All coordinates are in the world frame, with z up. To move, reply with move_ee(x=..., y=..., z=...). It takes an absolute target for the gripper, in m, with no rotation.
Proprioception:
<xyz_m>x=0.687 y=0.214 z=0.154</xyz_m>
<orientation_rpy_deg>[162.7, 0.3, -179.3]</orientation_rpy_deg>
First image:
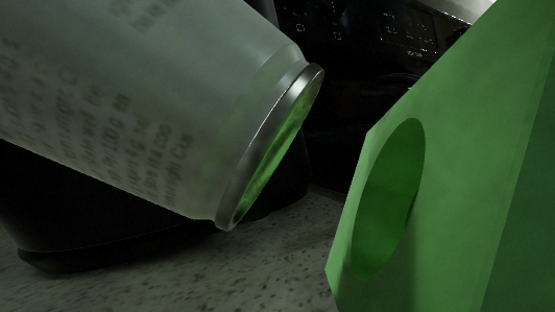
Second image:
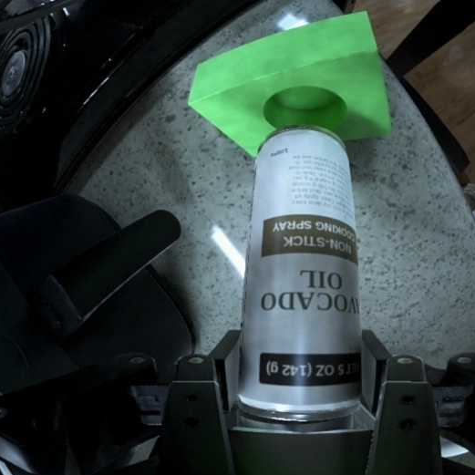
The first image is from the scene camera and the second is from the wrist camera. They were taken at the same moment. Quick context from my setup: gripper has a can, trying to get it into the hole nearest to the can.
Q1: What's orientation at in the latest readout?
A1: [162.7, 0.3, -179.3]

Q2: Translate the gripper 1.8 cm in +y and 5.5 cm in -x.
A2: move_ee(x=0.632, y=0.232, z=0.154)
